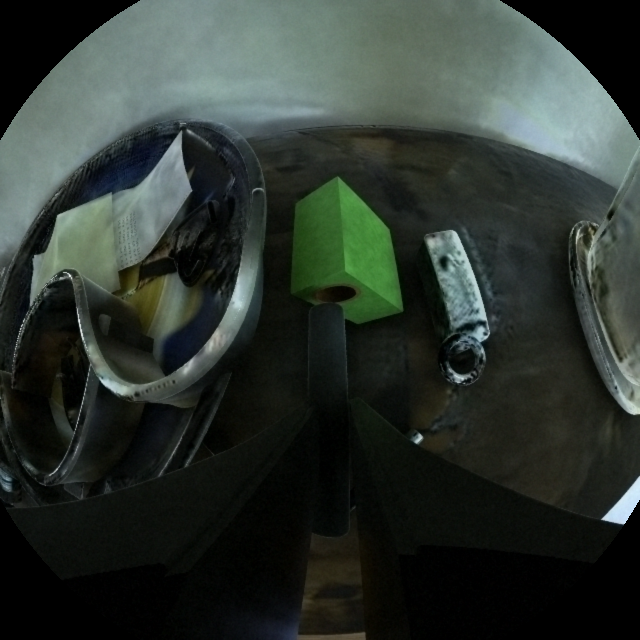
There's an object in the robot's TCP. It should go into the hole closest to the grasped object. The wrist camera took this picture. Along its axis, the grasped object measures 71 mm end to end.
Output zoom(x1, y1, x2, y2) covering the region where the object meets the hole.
zoom(220, 240, 440, 460)
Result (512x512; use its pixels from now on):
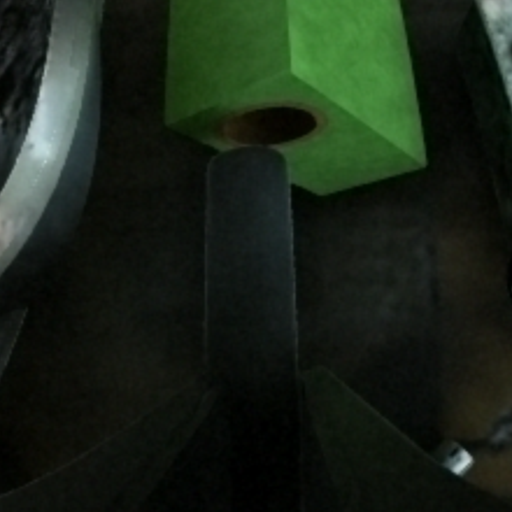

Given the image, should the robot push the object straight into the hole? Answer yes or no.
No. Shift the object 3.3 mm right and 3.2 mm away from the camera. Then push it straight in.
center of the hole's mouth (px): (270, 127)
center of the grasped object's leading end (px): (247, 156)
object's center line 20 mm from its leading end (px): (250, 301)
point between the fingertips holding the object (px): (263, 393)
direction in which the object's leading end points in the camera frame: [-0.01, -0.94, 0.35]
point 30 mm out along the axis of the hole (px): (276, 335)
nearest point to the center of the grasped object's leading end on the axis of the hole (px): (271, 164)
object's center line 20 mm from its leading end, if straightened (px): (250, 301)
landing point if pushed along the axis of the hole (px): (246, 118)
